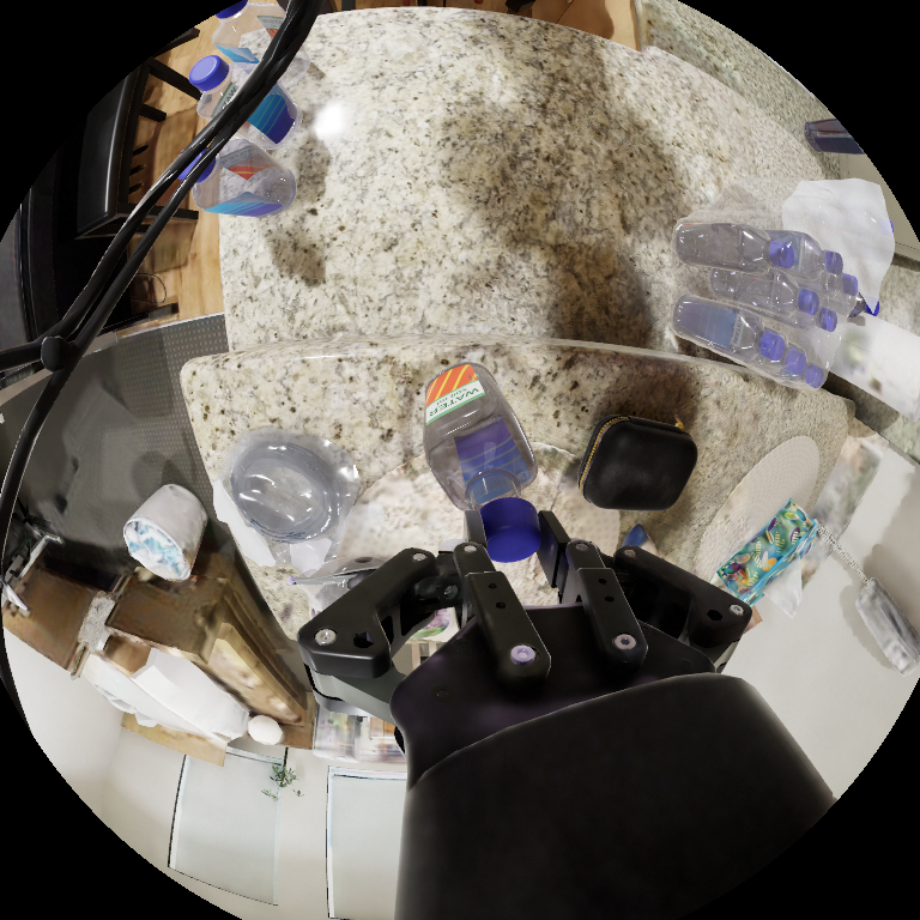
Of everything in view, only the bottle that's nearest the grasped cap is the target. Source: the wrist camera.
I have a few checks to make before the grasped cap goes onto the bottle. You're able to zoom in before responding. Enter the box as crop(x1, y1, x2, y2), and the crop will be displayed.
crop(440, 460, 560, 580)
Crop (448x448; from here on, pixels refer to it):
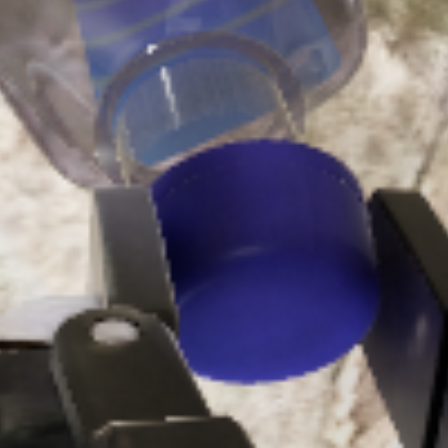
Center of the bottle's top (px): (219, 188)
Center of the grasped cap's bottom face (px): (250, 217)
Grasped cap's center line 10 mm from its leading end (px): (258, 276)
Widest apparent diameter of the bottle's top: 185 px
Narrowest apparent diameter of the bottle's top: 138 px
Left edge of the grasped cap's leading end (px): (138, 241)
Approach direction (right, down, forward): [-0.11, -0.52, 0.85]
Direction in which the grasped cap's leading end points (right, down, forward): [-0.01, -0.63, 0.77]
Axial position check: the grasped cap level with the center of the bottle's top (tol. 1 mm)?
No
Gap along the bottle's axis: 7.7 mm
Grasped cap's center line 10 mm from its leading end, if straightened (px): (266, 268)
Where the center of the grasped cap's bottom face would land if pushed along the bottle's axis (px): (238, 181)
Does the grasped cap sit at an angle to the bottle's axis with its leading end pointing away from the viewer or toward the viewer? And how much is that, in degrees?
6° toward
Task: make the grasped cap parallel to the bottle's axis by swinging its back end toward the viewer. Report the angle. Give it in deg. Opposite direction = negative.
6
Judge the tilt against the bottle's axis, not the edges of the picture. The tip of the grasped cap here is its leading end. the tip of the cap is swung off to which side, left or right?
right
